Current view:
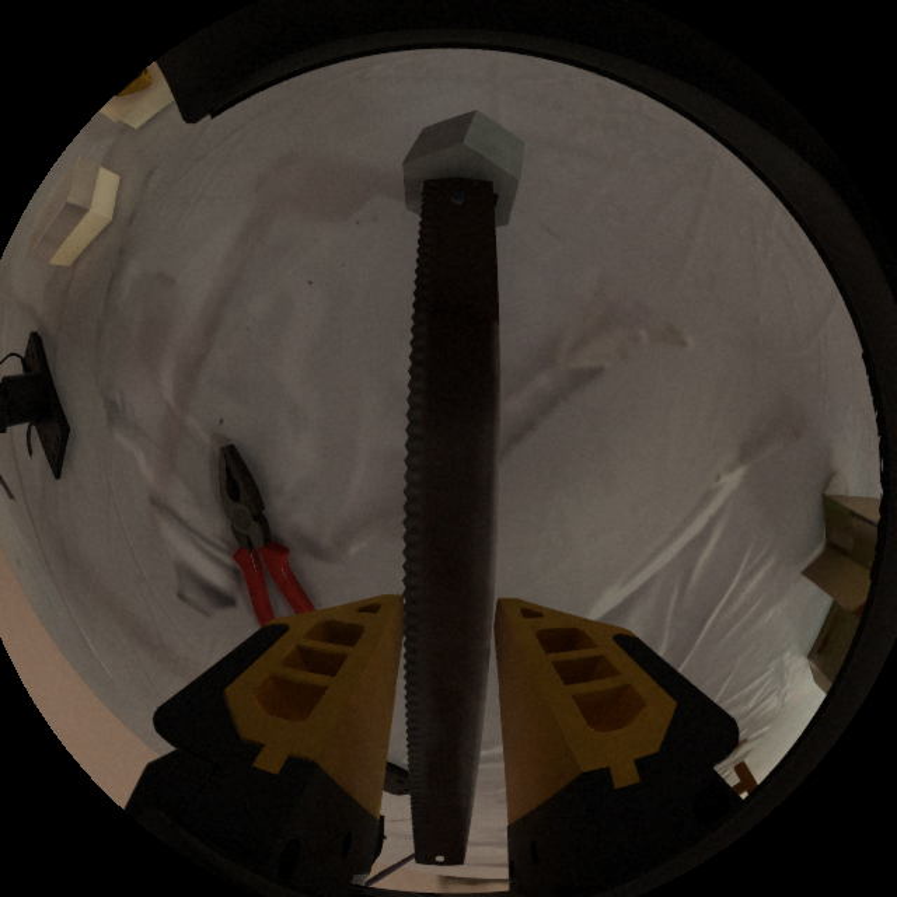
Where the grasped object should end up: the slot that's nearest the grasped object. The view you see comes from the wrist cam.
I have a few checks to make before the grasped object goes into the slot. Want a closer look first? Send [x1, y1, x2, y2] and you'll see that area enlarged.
[320, 100, 600, 380]
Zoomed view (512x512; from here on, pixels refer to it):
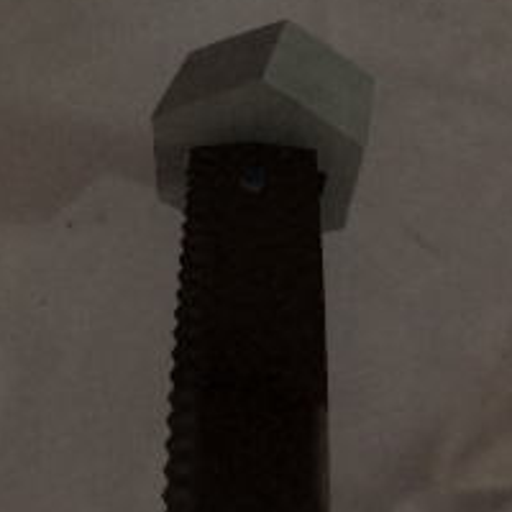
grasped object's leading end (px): (253, 143)
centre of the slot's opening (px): (253, 172)
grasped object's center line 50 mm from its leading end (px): (250, 329)
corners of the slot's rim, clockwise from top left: (183, 151), (327, 173), (322, 195), (184, 174)
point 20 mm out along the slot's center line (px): (236, 226)
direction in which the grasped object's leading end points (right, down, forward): [0.03, -1.00, 0.07]
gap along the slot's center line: 0.0016 m
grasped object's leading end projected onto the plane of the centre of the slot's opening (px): (255, 139)
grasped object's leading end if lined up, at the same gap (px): (252, 176)
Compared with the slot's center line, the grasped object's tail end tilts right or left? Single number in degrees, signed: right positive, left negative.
10.5
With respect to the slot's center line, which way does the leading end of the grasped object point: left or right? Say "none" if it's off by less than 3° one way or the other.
left
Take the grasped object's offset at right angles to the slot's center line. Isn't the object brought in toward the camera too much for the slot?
Yes
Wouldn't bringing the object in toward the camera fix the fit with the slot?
No
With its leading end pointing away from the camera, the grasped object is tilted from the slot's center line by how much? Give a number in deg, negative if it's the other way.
-3.4
